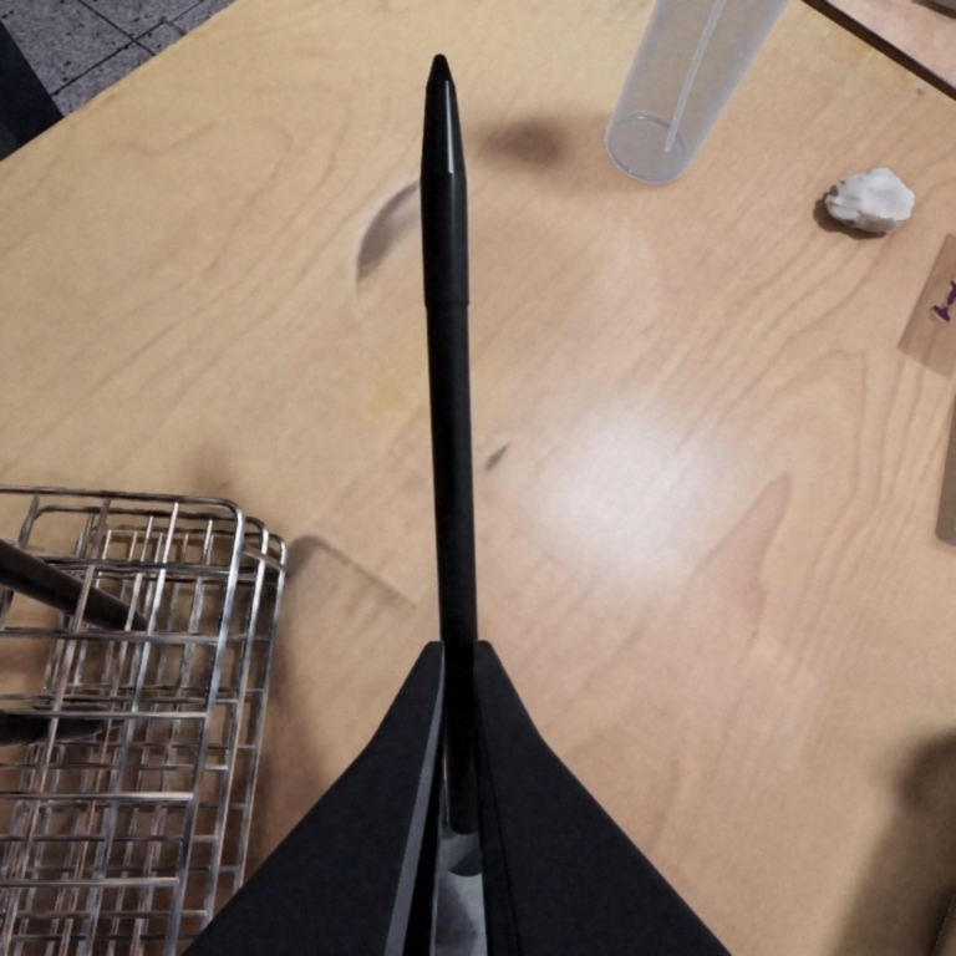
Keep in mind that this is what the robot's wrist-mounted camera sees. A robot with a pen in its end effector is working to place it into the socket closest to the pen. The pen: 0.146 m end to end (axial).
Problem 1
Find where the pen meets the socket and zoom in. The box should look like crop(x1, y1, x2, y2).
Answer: crop(340, 650, 610, 920)
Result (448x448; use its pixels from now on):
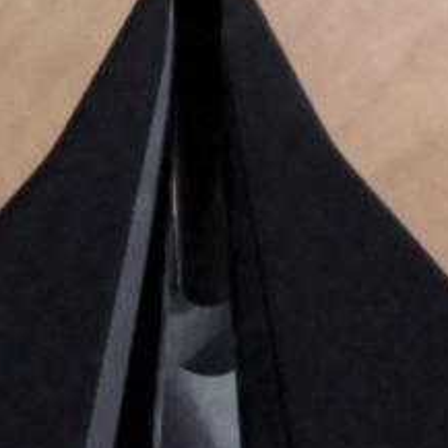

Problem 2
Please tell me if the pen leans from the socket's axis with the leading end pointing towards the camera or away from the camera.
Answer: towards

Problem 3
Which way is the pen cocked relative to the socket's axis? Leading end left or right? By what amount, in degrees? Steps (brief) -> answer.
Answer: Leading end at [208, 286]
30 mm back along its center line: [201, 69]
If it were straight, that would be at [255, 87]
The difference has a component of 56.6 px left
At about 8.3 px/mm, that's 56.6 / 8.3 = 6.8 mm
Its tail end leans asin(6.8 / 30) = 13° that way, so its leading end points right
=> right, 13 degrees

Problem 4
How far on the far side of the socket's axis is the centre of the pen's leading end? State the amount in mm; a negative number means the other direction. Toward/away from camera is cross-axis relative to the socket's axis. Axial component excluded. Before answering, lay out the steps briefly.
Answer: Leading end at [208, 286], socket at [204, 330]
Gap along the axis ≈ 2.0 mm
Pushed straight in, it lands at [205, 298]
Its miss has a component of 30.5 px away from the camera
Scale that way ≈ 6.9 px/mm
Offset = 30.5 / 6.9 = 4.4 mm
=> +4.4

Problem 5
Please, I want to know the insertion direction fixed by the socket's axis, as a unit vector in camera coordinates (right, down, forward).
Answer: [-0.19, 0.95, 0.25]

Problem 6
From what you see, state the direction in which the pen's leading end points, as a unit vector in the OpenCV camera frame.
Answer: [0.02, 0.99, 0.16]

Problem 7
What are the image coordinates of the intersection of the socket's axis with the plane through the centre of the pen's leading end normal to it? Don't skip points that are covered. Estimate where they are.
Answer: [207, 317]
